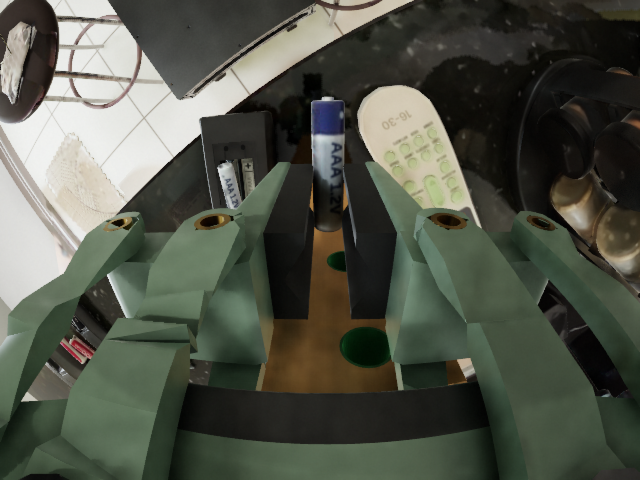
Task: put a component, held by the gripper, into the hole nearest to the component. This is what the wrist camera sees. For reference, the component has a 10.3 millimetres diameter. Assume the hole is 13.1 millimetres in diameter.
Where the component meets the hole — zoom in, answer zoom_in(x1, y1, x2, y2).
zoom_in(230, 110, 410, 290)
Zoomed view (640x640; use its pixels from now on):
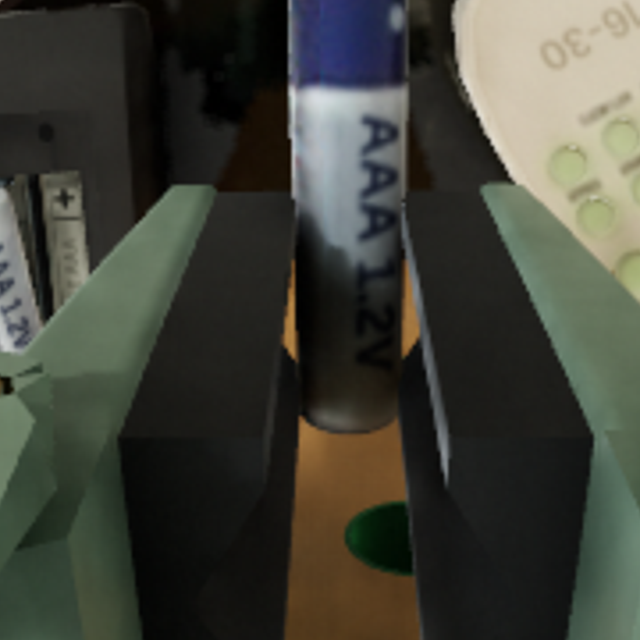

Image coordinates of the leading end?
[349, 416]

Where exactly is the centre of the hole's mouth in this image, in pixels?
[414, 536]

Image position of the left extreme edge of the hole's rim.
[351, 534]

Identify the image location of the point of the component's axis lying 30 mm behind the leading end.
[349, 114]

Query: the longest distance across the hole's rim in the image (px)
126 px

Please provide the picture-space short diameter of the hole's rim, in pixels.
69 px

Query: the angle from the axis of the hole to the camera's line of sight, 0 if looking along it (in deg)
57°

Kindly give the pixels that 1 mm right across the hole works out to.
9.7

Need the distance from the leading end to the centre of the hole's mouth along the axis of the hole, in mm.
12.6 mm

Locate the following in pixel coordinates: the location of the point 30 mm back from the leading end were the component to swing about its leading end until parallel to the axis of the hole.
[351, 114]

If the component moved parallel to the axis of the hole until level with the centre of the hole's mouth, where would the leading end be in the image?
[348, 523]

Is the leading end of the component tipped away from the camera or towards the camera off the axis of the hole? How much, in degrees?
0°

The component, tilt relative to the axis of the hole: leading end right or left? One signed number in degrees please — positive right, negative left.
0

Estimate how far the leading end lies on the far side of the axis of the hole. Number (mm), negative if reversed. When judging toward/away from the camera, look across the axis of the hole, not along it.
2.1

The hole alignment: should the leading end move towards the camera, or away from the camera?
Towards
